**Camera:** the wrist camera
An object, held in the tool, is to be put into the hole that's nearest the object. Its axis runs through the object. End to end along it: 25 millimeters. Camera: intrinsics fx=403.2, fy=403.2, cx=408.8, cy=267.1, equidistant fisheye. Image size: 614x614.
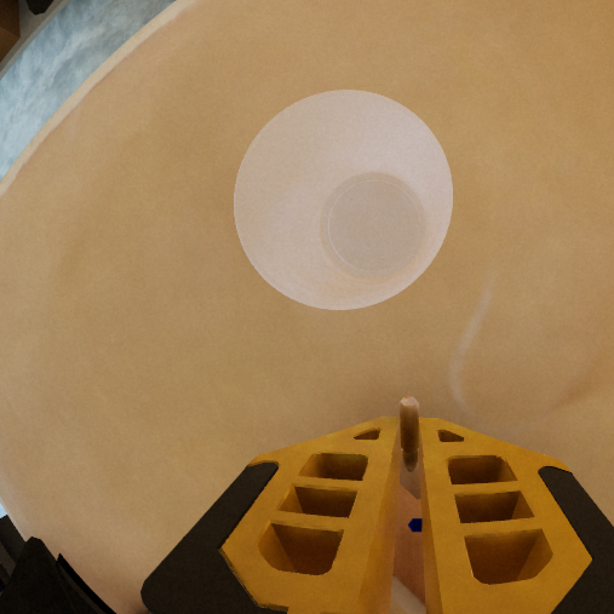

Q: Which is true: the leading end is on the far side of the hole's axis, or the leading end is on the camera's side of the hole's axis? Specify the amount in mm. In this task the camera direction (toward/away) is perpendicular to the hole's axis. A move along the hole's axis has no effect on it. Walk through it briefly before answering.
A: Leading end at (410, 469), hole at (417, 525)
Gap along the axis ≈ 24.0 mm
Pushed straight in, it lands at (410, 517)
Its miss has a component of 8.0 px away from the camera
Scale that way ≈ 2.68 px/mm
Offset = 8.0 / 2.68 = 3.0 mm
So: Far side, 3.0 mm
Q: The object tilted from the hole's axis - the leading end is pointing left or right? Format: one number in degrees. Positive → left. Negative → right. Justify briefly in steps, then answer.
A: Leading end at (410, 469)
20 mm back along its center line: (409, 417)
If it were straight, that would be at (411, 416)
The difference has a component of 1.9 px left
At about 4.36 px/mm, that's 1.9 / 4.36 = 0.4 mm
Its back end leans asin(0.4 / 20) = 1° that way, so its leading end points right
So: -1
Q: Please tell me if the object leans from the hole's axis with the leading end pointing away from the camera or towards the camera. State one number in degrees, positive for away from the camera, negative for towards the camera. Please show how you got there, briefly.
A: If it were straight, the object would be seen about 39° from end-on
It's seen about 38° from end-on
Its back end leans 39 - 38 = 1° towards the camera, so its leading end points away from the camera
So: 1
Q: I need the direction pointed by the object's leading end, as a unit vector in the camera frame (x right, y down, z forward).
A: [0.02, 0.92, 0.40]
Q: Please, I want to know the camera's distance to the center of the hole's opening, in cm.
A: 12.7 cm
